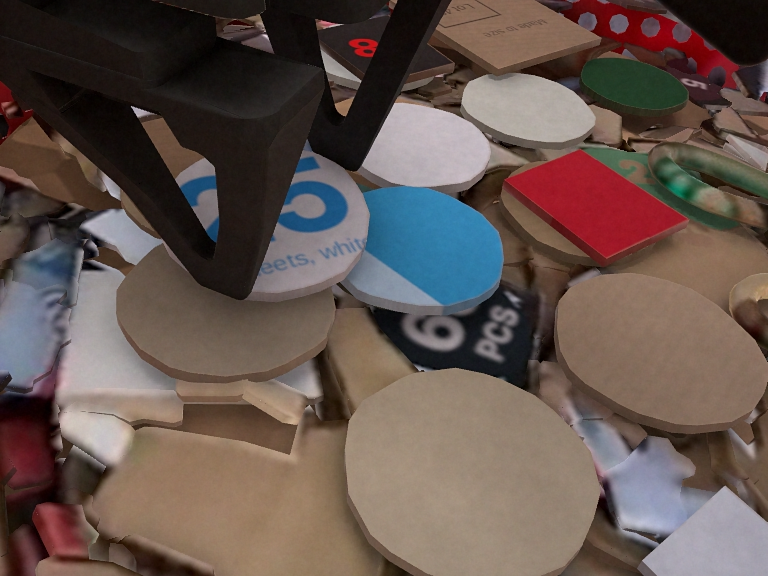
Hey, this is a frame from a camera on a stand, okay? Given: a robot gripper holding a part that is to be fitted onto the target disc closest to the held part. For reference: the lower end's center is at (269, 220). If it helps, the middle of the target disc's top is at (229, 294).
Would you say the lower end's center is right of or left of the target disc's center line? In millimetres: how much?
11 mm right
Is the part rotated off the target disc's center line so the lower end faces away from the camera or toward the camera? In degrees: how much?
7.3 degrees away
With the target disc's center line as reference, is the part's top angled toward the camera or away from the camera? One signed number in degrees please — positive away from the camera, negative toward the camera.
-7.3
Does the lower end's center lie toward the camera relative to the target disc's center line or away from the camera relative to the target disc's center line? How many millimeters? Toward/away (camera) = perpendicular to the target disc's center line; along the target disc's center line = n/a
26 mm away
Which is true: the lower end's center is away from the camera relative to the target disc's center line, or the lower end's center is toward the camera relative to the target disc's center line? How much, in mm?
26 mm away
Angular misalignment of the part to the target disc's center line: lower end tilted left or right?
Left
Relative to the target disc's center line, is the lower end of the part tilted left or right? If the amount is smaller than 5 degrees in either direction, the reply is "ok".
ok
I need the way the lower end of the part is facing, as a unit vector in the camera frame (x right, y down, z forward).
[-0.15, 0.64, 0.75]
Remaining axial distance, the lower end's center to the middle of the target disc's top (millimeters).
4 mm
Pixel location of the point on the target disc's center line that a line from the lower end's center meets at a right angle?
(229, 282)
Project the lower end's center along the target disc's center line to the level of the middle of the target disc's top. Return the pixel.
(268, 231)
